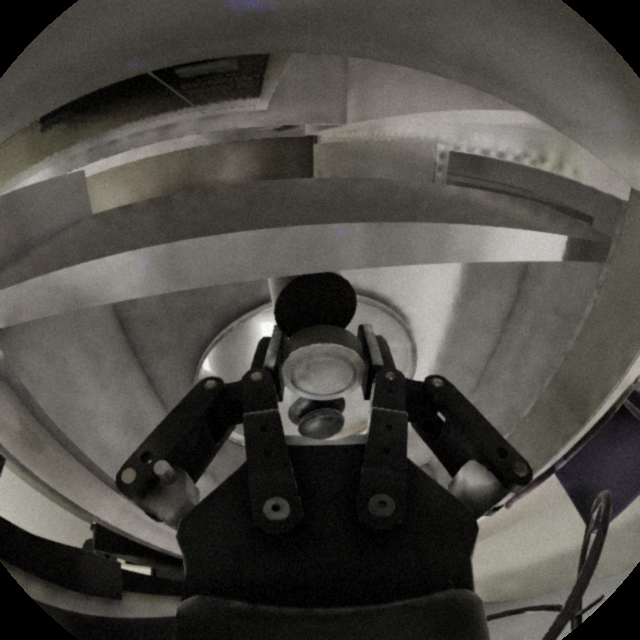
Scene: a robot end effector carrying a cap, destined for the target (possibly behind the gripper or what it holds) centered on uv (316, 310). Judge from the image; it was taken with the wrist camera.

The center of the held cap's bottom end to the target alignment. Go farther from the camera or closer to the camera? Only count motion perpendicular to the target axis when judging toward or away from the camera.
closer
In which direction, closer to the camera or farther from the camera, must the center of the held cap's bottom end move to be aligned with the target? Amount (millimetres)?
closer, 21.4 mm
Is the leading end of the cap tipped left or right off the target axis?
right
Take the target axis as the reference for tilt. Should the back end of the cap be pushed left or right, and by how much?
Right, 13.0°
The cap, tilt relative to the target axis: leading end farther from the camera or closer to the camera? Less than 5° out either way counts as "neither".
neither
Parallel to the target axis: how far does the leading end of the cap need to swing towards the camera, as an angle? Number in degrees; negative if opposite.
0.0
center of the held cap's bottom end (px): [322, 356]
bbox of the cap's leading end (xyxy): [282, 325, 363, 381]
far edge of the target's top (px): [327, 340]
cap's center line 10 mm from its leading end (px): [323, 371]
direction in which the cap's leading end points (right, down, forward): [-0.02, -0.63, 0.78]
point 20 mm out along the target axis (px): [327, 335]
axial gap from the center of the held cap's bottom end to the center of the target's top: 8.5 mm
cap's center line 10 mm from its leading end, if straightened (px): [328, 370]
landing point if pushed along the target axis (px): [319, 345]
